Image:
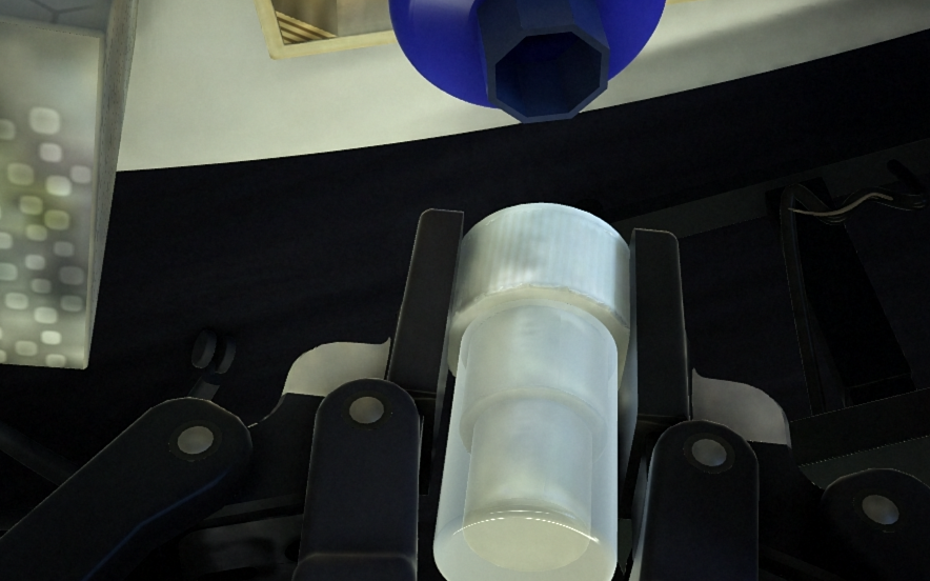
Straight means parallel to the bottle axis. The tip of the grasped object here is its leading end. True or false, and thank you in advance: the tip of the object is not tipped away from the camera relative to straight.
False

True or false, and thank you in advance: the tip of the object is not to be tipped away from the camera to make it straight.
True

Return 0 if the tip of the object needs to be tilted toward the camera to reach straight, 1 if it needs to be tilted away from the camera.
0

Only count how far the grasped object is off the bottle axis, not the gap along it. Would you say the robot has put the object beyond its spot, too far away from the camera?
Yes

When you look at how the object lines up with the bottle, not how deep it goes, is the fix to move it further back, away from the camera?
No

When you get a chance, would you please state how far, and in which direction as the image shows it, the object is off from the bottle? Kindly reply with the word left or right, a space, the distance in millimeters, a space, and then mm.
left 7 mm

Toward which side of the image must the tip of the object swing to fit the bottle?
Left

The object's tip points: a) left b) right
b

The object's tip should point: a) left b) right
a
